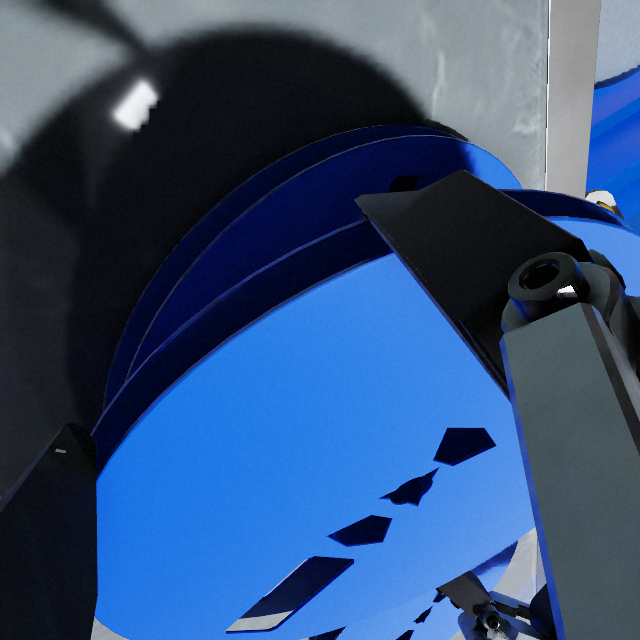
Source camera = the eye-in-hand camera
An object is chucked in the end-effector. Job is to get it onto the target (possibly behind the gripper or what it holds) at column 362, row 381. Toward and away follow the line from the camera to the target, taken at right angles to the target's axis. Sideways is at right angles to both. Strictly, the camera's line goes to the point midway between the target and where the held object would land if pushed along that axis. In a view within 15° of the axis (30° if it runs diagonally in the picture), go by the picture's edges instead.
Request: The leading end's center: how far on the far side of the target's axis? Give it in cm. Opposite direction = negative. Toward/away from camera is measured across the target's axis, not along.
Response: -1.7

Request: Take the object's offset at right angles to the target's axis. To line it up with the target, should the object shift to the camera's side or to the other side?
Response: the other side

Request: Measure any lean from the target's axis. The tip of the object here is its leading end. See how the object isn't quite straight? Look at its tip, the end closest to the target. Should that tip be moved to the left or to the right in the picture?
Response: Left

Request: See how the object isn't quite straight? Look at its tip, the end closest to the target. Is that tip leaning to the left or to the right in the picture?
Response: Right

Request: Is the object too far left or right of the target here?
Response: left

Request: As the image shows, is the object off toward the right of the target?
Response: No

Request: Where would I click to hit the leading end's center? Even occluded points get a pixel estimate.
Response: (393, 457)

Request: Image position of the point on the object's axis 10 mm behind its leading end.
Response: (409, 485)

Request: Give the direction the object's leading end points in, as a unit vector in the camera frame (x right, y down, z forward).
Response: [-0.36, -0.64, 0.68]

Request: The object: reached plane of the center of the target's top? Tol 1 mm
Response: No

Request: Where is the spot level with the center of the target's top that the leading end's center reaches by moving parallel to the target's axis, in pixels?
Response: (322, 382)
